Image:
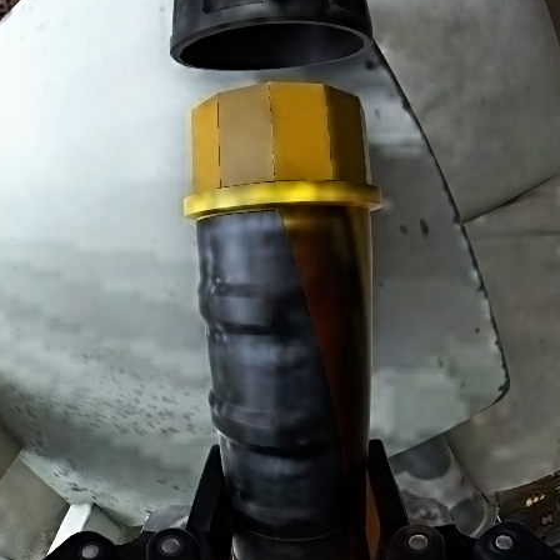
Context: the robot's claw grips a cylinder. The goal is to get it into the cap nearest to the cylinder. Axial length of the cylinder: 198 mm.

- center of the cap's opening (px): (272, 50)
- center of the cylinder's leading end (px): (277, 116)
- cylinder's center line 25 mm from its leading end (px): (283, 209)
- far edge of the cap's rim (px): (273, 68)
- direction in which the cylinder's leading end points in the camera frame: [-0.06, -1.00, -0.03]

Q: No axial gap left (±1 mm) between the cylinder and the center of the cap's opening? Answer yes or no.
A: no
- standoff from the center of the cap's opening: 17.7 mm
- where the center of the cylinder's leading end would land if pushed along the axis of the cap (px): (272, 53)

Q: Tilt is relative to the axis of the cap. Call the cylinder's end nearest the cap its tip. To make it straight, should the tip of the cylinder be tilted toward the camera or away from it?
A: The tip should be tilted 15° toward the camera.

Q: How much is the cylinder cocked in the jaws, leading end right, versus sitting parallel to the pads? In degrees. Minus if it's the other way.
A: 0

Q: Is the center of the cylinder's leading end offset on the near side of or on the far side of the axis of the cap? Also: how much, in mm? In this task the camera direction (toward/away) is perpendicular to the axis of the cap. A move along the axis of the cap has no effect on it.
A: 2.5 mm to the far side

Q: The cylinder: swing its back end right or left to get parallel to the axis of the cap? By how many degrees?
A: 1 deg right
